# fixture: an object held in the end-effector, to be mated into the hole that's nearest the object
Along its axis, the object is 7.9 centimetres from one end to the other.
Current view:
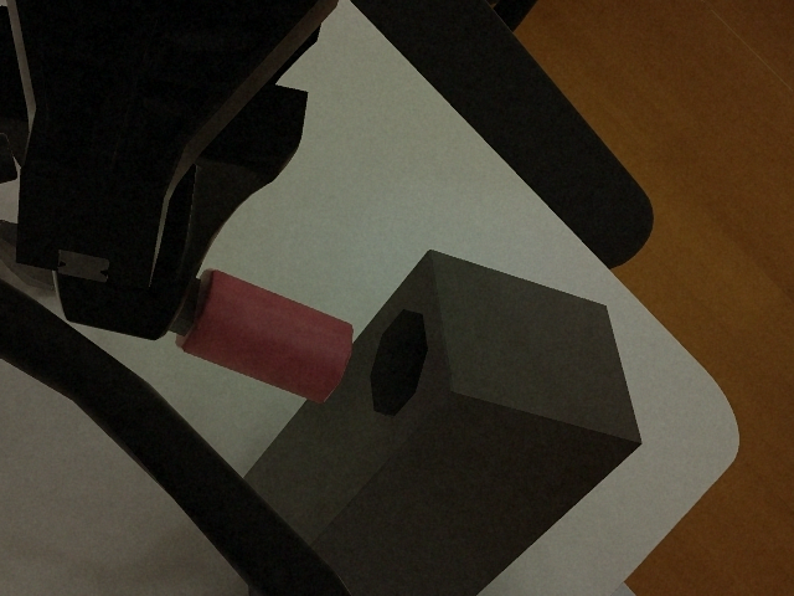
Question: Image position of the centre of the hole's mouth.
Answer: (398, 363)
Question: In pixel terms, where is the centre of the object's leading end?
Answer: (334, 363)
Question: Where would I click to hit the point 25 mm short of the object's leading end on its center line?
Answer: (233, 323)
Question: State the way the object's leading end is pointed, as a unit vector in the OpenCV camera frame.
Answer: [0.87, 0.36, 0.33]
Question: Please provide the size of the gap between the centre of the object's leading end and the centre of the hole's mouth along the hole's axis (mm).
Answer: 12
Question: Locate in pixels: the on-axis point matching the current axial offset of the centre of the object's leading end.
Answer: (351, 349)
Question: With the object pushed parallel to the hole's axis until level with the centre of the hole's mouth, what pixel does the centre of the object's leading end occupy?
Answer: (381, 376)
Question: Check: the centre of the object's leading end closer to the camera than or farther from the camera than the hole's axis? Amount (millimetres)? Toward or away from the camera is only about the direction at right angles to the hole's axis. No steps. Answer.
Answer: 6 mm farther
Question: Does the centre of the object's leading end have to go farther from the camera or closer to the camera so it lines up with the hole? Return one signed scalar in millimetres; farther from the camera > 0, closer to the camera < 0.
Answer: -6
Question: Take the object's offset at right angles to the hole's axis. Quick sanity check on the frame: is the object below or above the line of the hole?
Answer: Below
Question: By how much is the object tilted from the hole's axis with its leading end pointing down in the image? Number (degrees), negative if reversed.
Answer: 6
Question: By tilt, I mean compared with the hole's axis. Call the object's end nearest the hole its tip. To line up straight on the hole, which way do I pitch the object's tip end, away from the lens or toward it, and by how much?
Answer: Away from the lens, 7°
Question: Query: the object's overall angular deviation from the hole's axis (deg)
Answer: 9
